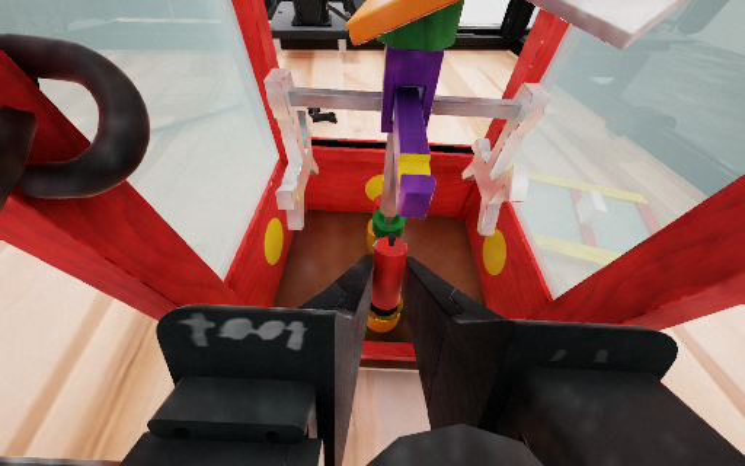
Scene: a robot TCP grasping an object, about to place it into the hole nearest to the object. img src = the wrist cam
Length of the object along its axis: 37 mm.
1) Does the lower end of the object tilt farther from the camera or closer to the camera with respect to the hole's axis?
Closer
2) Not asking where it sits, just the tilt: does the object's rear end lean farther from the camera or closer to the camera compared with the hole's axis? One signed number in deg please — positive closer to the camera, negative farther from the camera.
-20
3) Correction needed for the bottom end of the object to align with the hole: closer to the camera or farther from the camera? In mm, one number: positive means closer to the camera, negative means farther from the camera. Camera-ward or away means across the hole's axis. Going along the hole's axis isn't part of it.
-0.8
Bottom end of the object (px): (384, 299)
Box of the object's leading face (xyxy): [370, 288, 399, 310]
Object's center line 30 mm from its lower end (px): (390, 248)
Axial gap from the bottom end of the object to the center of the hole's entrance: 4.2 mm
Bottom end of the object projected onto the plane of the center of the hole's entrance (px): (384, 302)
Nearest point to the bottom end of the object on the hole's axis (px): (383, 297)
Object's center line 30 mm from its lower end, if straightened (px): (390, 267)
